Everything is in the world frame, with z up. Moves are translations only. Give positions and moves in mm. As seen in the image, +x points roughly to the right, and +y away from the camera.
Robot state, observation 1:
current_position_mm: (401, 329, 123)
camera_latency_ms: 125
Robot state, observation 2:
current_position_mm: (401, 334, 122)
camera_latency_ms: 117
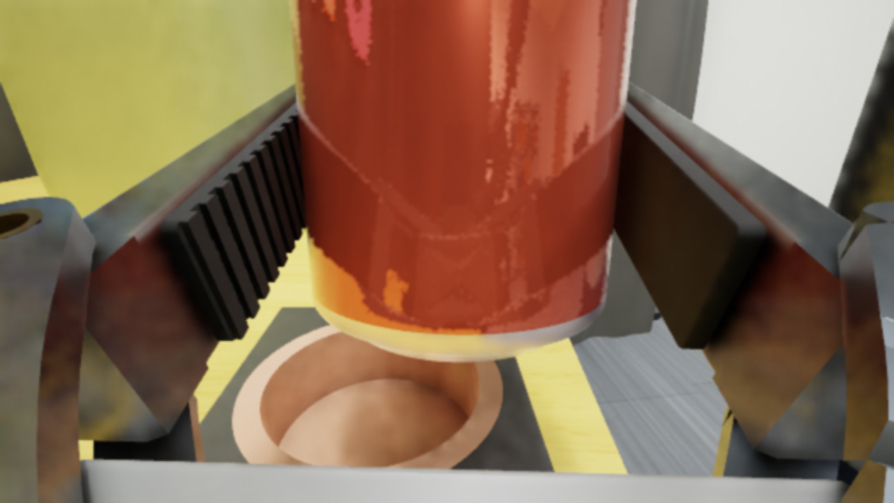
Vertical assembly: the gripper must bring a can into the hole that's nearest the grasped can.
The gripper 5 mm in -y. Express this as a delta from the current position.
(0, -5, 0)
